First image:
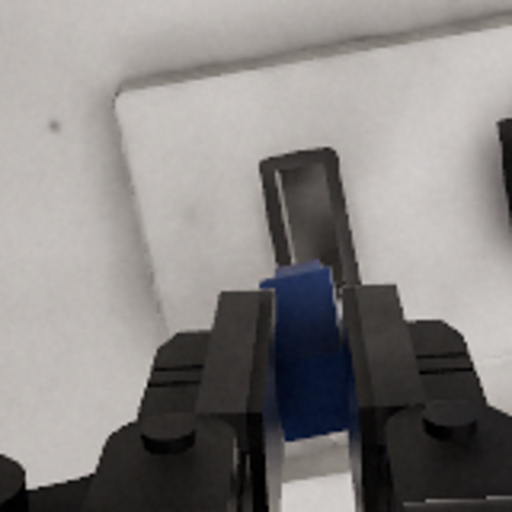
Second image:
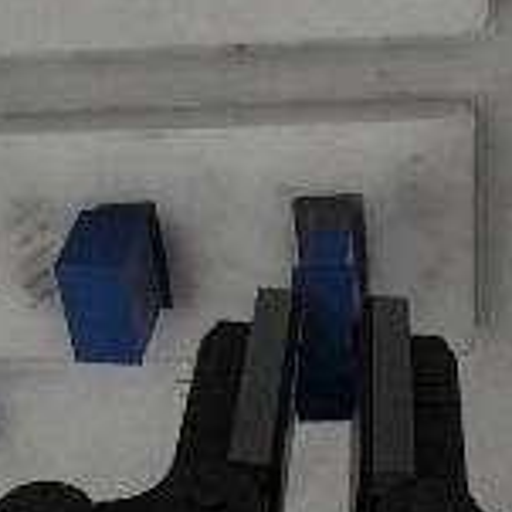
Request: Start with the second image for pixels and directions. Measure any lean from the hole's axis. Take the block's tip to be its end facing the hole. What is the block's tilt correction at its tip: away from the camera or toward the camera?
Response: The tip needs 5° away from the camera.

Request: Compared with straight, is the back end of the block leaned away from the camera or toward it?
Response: Away from the camera

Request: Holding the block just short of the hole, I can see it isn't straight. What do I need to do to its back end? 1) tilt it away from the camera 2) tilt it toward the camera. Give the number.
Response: 2

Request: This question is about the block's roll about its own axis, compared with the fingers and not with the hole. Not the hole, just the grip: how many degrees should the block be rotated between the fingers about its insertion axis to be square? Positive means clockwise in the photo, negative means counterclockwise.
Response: 9°

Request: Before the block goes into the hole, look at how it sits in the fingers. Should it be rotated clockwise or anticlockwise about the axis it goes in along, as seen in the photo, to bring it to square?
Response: It should be rotated clockwise.

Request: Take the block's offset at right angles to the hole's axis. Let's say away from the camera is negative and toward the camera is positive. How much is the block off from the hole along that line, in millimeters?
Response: +8 mm

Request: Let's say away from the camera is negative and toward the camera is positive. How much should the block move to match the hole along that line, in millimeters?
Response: -8 mm

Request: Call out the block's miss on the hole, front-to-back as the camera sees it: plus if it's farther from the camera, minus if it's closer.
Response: -8 mm
